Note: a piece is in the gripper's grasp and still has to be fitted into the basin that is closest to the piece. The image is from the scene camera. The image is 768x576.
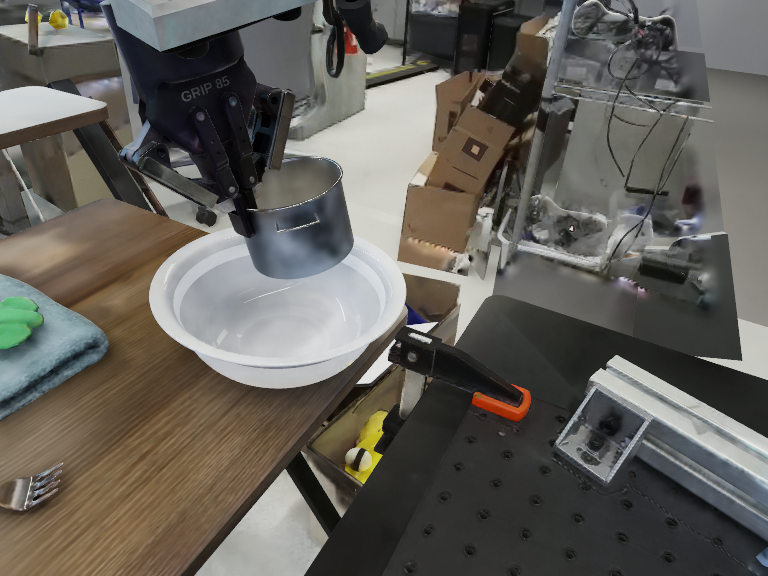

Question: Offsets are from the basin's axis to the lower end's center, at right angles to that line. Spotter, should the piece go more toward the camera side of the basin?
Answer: Yes
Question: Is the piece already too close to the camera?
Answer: No
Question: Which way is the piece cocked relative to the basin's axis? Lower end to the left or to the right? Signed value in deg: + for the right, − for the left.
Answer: 13
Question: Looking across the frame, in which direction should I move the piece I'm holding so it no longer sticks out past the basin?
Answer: To the left.
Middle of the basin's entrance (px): (284, 282)
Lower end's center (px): (303, 249)
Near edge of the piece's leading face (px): (305, 278)
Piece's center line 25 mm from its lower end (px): (296, 225)
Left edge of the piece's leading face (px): (252, 260)
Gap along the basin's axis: 14 mm
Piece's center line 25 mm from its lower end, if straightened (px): (303, 224)
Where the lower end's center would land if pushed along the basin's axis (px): (303, 263)
